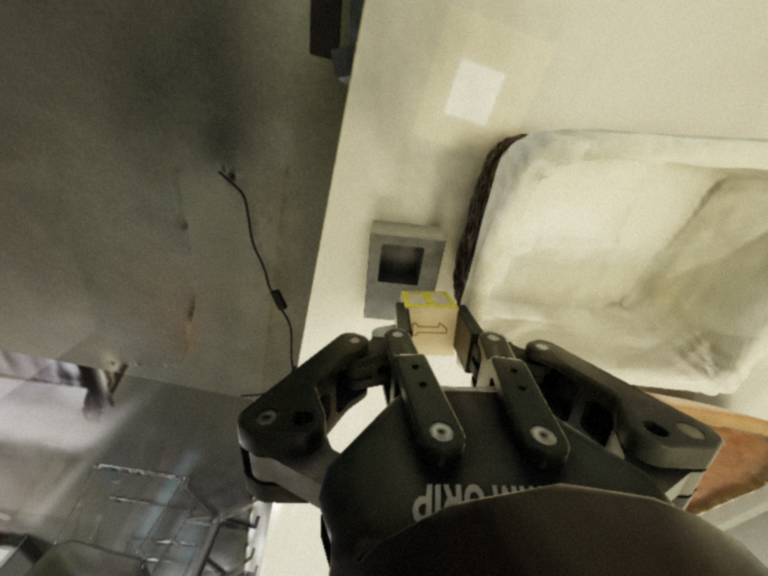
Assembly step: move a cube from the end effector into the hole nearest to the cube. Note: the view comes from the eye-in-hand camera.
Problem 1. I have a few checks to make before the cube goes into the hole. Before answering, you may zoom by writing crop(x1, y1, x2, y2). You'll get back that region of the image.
crop(360, 200, 530, 370)
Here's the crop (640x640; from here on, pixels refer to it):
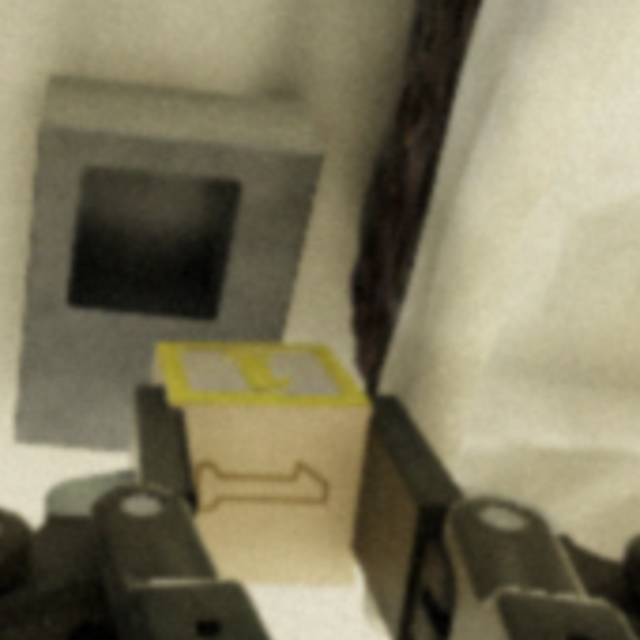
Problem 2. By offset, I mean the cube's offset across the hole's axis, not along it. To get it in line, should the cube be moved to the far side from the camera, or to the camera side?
To the camera side, 18.1 mm.
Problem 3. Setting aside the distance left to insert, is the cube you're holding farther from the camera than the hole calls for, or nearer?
Farther
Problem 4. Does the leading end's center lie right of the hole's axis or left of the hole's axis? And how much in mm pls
12.2 mm right
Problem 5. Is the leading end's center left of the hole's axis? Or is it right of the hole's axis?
right
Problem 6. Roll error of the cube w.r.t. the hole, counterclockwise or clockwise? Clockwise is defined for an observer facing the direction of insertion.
counterclockwise
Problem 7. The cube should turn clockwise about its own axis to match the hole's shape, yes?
yes
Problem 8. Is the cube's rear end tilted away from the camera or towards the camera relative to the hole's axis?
towards
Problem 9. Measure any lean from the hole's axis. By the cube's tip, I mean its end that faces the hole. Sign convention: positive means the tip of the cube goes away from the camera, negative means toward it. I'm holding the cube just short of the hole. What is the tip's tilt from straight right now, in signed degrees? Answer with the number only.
14
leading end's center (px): (236, 424)
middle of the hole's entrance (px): (151, 246)
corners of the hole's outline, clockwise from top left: (81, 163), (243, 181), (216, 322), (66, 306)
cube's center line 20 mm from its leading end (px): (252, 471)
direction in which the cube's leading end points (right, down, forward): [0.00, -0.29, 0.96]
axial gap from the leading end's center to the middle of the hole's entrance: 37.2 mm
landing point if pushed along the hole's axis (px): (220, 318)
